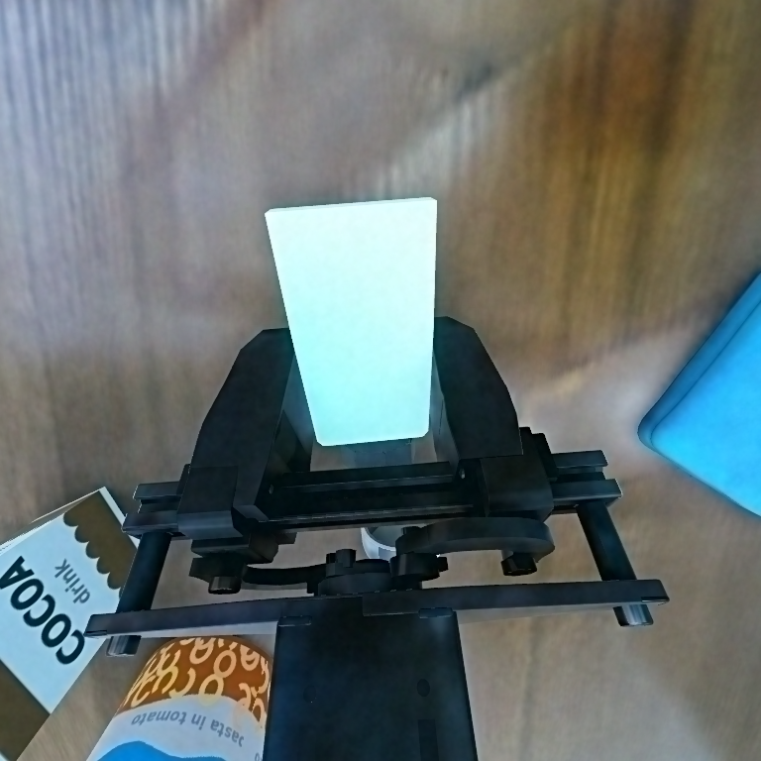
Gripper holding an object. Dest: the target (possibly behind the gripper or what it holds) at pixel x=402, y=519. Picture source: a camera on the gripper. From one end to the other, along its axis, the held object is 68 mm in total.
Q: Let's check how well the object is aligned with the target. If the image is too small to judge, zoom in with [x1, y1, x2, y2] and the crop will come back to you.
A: [170, 170, 630, 630]
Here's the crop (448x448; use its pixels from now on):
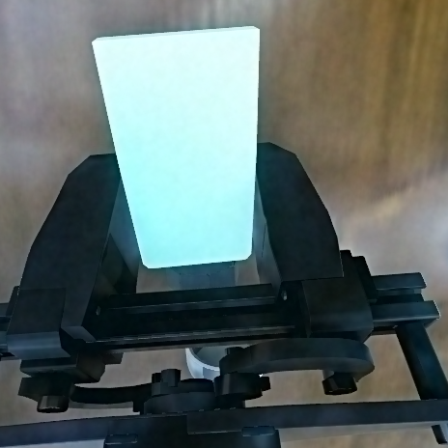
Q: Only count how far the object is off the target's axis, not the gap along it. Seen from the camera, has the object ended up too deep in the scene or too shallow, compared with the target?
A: Too shallow
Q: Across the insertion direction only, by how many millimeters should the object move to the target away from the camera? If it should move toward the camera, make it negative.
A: +3.3 mm
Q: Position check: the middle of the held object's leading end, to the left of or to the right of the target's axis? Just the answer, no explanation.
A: Left
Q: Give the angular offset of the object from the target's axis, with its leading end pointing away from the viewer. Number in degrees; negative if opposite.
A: 0
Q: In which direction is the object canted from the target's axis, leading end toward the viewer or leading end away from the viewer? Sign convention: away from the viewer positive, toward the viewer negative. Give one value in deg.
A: 0
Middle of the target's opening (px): (225, 340)
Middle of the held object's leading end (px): (203, 279)
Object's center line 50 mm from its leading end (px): (189, 114)
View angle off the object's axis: 61°
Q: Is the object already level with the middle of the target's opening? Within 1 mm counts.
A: No
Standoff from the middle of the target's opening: 25.1 mm
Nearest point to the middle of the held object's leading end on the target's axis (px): (221, 273)
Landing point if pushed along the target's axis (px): (209, 348)
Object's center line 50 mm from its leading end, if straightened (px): (190, 114)
